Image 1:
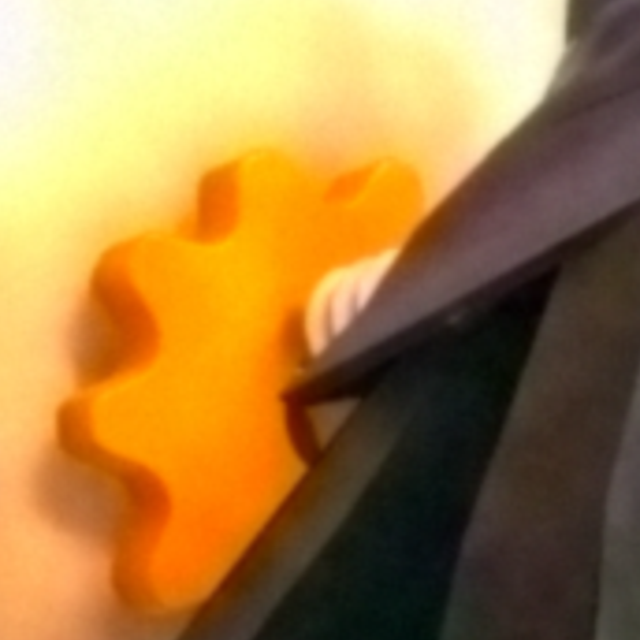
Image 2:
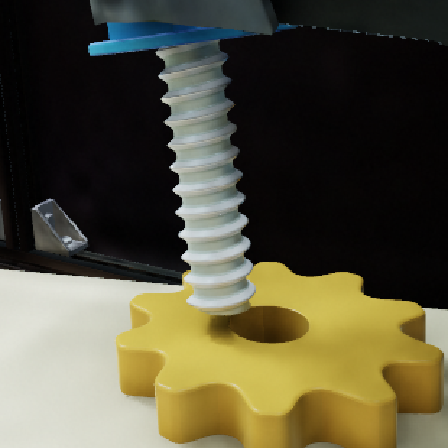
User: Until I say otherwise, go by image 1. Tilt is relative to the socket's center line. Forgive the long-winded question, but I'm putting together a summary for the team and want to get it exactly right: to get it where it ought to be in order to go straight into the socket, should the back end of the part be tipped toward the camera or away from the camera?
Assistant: Toward

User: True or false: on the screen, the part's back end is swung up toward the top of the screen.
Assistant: True

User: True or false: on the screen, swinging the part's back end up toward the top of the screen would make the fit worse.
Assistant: True

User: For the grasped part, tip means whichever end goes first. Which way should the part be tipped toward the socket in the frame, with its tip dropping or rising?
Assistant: rising

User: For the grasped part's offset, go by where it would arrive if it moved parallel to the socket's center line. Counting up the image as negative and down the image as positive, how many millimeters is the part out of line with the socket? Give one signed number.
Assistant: -8 mm
